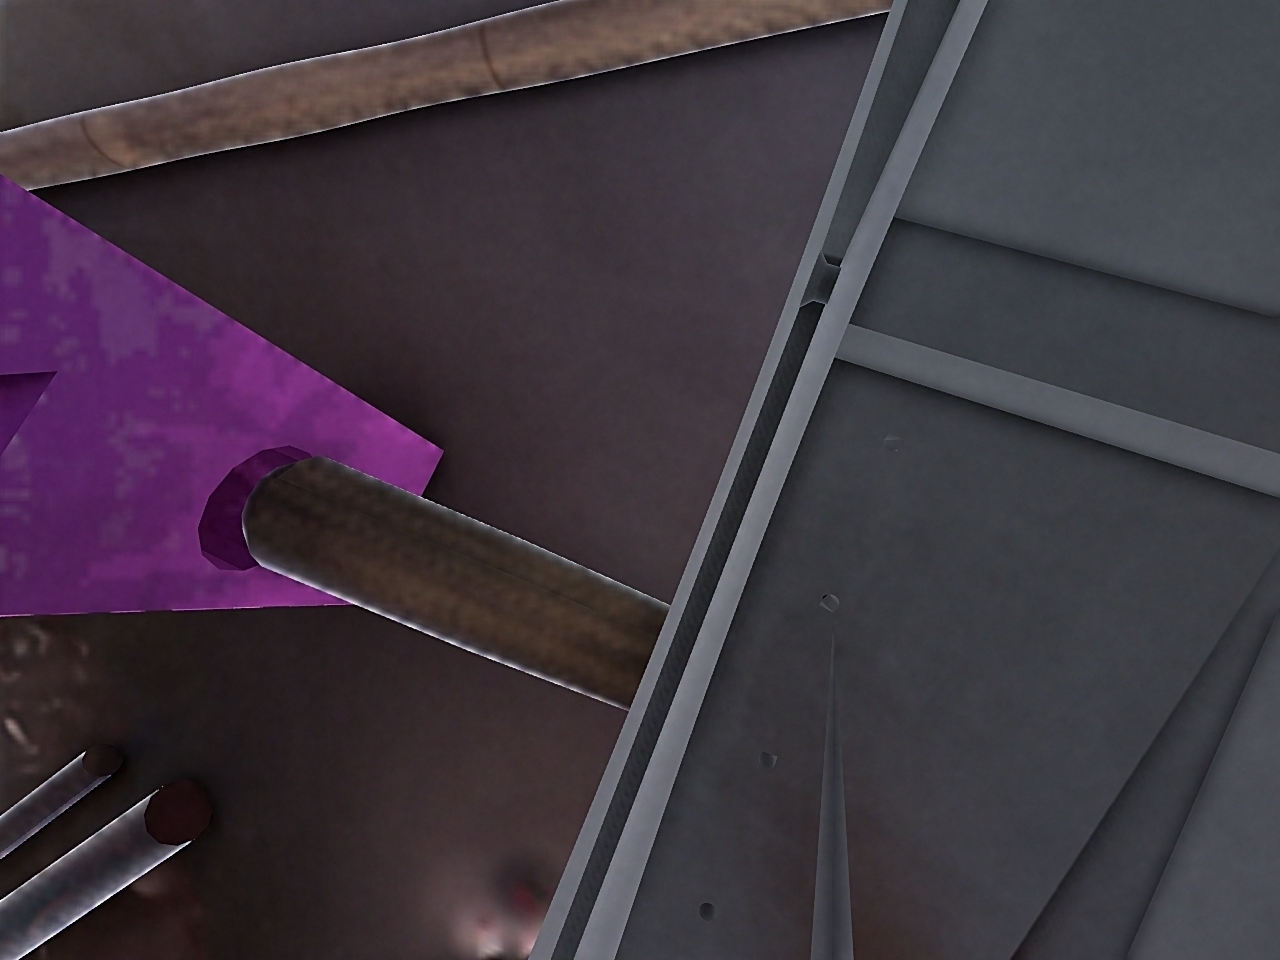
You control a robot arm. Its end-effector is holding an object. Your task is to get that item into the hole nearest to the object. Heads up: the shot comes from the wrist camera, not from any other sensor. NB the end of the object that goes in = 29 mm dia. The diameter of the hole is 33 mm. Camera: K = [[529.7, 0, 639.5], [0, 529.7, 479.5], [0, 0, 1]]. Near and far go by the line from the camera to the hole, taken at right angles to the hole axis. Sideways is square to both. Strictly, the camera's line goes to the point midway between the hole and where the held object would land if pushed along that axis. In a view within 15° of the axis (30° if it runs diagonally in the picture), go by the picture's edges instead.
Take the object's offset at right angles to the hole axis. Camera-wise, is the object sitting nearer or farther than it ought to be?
nearer
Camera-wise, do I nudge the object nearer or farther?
farther
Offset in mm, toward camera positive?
2 mm
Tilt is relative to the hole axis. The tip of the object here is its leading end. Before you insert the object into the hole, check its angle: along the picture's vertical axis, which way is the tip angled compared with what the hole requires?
Down
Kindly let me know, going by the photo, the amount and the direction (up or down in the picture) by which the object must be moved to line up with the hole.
Down, 2 mm
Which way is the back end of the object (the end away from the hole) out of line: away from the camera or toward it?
Away from the camera
